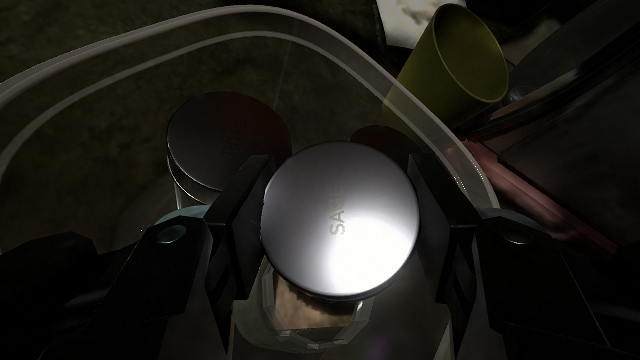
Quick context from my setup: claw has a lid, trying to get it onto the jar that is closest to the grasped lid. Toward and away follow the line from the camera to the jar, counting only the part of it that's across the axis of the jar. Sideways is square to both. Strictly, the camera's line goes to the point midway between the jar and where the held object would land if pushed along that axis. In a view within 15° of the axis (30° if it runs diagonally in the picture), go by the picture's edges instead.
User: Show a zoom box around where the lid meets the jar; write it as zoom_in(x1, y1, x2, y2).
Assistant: zoom_in(110, 10, 460, 360)
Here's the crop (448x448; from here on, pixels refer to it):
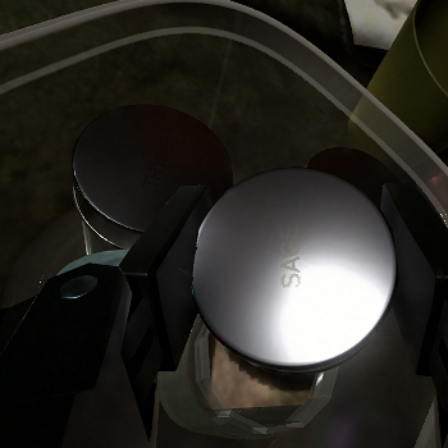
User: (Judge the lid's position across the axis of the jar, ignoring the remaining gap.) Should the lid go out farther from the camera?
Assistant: No
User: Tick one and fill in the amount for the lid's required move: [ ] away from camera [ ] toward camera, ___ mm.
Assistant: Toward camera, 7.2 mm
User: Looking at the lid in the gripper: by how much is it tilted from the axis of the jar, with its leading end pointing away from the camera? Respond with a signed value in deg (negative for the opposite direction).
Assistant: 26
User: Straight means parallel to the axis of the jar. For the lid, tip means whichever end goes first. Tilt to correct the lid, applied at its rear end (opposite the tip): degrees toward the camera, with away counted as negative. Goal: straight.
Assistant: -26°
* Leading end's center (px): x=294, y=274
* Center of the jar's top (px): x=274, y=349
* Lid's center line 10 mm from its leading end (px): x=291, y=262
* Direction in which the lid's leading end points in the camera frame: [0.13, 0.40, 0.91]
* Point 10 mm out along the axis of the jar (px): x=289, y=342
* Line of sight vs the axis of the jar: 23°
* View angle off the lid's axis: 15°
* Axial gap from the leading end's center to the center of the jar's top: 1.55 cm
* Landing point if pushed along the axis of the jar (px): x=271, y=292
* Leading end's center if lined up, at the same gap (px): x=299, y=338
